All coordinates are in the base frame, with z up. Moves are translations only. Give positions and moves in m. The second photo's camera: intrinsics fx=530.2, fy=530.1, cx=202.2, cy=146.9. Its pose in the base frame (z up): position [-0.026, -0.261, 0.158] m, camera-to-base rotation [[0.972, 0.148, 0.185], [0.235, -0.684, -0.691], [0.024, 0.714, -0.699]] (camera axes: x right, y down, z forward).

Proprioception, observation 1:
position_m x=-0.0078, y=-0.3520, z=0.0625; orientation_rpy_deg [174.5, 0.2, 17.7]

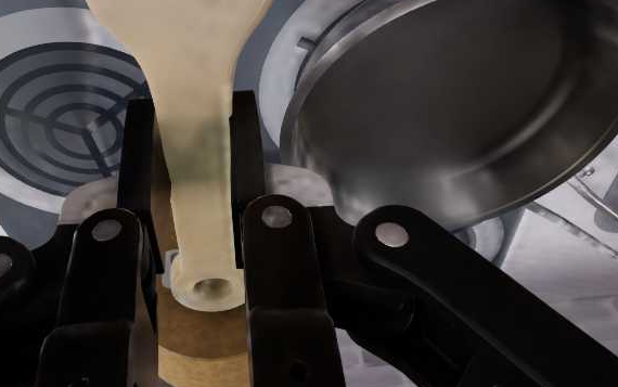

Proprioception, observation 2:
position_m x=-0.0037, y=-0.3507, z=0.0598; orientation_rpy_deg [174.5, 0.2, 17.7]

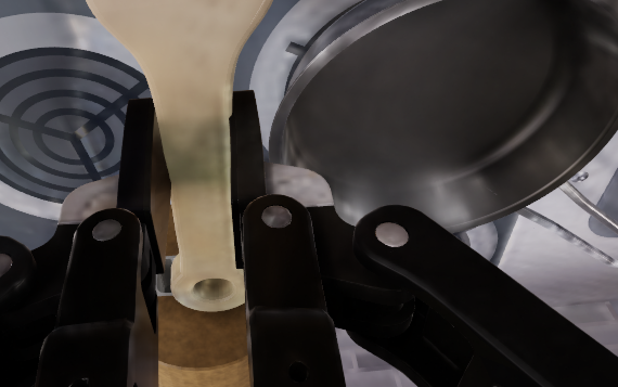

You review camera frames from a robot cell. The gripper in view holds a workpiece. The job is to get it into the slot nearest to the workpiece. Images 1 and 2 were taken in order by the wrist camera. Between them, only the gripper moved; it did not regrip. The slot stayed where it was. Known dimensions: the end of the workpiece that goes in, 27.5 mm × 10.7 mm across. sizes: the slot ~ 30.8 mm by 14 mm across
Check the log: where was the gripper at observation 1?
x=-0.0078, y=-0.3520, z=0.0625
